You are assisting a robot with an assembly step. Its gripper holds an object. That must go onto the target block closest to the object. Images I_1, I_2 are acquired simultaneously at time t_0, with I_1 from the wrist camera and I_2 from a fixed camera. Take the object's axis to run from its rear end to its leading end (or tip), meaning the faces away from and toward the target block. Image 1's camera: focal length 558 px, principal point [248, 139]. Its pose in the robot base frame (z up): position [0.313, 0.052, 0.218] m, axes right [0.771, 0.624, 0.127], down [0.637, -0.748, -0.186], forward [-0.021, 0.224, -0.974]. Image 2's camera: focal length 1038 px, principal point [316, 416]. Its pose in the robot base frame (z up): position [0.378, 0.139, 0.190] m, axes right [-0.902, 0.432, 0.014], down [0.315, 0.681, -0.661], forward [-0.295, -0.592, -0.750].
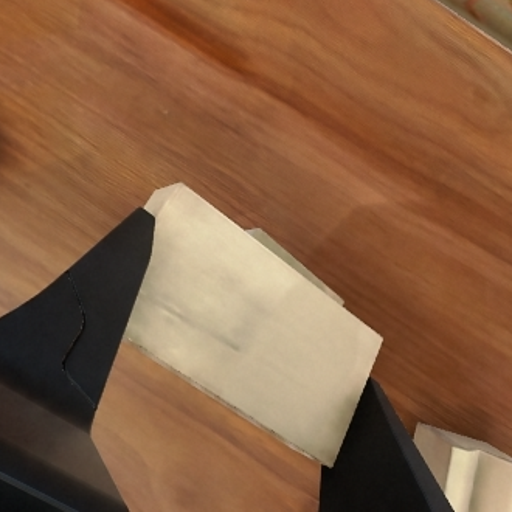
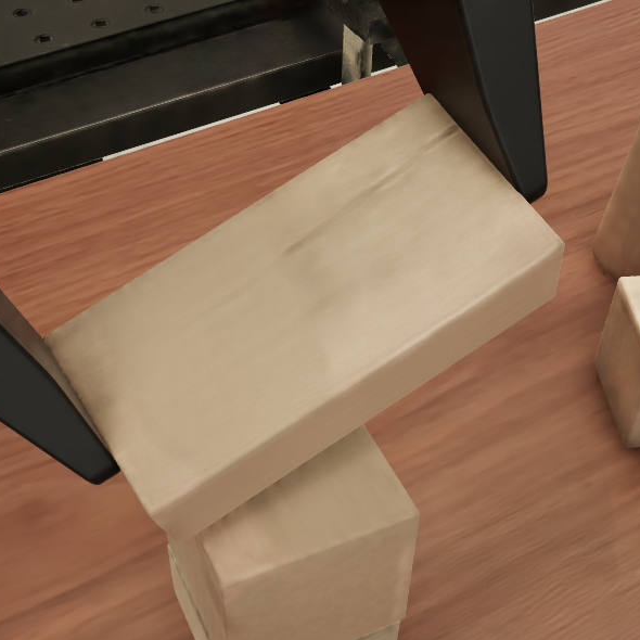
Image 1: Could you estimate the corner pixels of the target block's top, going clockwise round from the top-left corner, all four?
[256, 225], [346, 300], [275, 399], [180, 320]

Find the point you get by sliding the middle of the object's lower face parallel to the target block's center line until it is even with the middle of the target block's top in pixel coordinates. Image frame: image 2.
[311, 413]

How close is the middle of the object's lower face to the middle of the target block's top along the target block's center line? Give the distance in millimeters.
15.5 mm

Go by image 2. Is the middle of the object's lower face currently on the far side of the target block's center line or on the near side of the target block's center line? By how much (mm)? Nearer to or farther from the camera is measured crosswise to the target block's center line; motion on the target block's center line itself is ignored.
10.5 mm to the far side

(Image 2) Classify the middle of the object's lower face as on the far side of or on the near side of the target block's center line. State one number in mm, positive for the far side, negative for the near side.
+10.5

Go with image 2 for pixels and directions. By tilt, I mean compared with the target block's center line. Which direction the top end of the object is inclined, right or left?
It is inclined to the left.

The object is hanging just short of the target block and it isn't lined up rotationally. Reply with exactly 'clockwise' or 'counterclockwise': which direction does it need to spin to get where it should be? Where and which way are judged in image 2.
clockwise

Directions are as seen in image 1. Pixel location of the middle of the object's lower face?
[225, 322]

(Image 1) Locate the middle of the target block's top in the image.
[265, 310]

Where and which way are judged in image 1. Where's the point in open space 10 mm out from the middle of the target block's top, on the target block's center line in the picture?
[272, 315]

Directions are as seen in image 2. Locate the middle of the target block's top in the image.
[281, 469]

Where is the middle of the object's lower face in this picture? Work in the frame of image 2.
[312, 339]

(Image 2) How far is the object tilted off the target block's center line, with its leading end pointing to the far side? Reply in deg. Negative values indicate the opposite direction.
+20.6

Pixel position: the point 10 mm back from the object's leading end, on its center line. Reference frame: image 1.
[248, 327]

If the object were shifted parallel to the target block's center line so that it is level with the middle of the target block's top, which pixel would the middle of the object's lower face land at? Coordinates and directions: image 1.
[220, 313]

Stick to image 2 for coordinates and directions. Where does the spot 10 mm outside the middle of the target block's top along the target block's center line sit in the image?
[281, 422]

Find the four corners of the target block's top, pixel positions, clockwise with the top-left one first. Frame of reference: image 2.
[145, 430], [331, 368], [426, 509], [222, 589]

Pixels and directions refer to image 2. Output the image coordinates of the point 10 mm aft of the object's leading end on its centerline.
[302, 306]

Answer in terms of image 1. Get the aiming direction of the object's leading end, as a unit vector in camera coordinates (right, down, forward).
[-0.49, 0.18, 0.85]

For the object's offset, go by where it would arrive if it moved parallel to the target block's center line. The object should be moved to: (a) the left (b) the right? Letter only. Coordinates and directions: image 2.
a

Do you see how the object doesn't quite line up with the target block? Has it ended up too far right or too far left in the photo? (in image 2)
It's ended up too far right.
